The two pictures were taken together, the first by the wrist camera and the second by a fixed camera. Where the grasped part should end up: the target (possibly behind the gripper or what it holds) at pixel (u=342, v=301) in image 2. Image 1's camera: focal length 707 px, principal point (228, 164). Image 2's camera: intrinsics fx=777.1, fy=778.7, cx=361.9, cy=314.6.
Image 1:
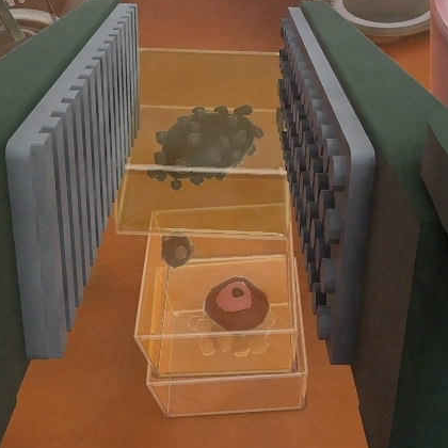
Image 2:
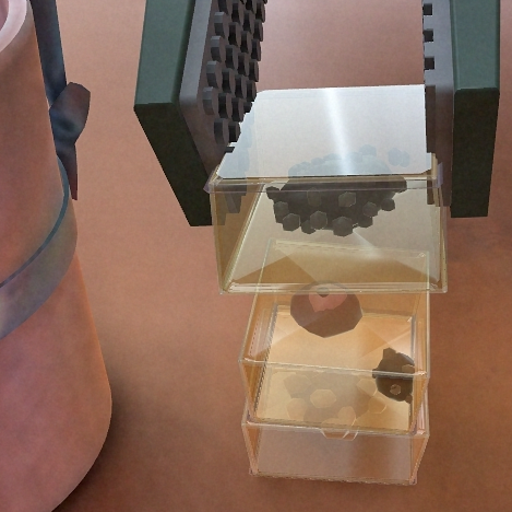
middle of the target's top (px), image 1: (217, 264)
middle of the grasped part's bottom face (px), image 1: (206, 168)
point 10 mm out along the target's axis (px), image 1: (211, 229)
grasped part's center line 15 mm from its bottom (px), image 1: (206, 107)
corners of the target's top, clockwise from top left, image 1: (150, 209), (291, 201), (299, 331), (131, 339)
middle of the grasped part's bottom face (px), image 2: (343, 231)
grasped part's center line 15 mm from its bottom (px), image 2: (334, 133)
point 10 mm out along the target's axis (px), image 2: (344, 253)
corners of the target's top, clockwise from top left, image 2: (267, 236), (431, 250), (431, 379), (235, 362)
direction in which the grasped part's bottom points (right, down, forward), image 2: [0.07, 0.80, 0.60]
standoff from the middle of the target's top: 19 mm
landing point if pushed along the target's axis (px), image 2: (338, 329)
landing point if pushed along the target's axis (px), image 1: (219, 238)

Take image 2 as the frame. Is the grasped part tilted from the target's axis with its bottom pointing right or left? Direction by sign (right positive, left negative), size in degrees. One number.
7.1

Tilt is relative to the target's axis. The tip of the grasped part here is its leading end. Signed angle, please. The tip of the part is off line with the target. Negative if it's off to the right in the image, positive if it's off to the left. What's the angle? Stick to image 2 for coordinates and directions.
-7.1°

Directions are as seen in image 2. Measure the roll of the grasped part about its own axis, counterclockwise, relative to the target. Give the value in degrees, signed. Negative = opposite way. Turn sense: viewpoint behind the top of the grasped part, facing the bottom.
-0.8

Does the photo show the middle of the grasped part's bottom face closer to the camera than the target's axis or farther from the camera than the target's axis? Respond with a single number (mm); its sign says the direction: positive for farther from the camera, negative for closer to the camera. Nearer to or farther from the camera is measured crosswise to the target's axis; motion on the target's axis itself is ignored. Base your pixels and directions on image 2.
-7

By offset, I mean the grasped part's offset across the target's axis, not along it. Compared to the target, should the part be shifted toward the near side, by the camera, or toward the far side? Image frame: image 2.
Toward the far side, 7 mm.

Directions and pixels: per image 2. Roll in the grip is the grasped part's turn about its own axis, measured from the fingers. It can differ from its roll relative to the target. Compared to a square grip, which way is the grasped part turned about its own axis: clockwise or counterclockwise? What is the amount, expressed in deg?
clockwise, 1.4°

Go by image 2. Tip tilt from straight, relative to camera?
5.6° toward the camera.

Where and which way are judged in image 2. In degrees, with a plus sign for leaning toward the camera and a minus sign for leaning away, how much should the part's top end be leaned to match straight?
+5.6°

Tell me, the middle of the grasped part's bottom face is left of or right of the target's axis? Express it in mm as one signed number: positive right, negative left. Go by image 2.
0
